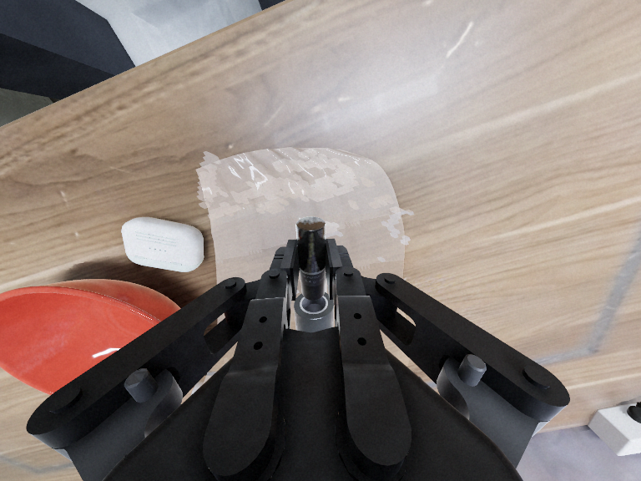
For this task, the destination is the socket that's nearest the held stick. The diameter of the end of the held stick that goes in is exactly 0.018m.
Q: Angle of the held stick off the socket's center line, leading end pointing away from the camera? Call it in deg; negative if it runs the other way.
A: 9
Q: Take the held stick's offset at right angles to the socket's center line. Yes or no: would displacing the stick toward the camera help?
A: No
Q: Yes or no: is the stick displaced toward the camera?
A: Yes
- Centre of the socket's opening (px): (313, 303)
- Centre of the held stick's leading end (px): (313, 291)
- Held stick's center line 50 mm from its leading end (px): (311, 238)
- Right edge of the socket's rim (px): (325, 302)
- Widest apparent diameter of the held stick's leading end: 23 px
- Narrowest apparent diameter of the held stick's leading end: 18 px
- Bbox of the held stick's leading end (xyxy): [301, 283, 324, 301]
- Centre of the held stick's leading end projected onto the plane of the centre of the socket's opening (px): (313, 306)
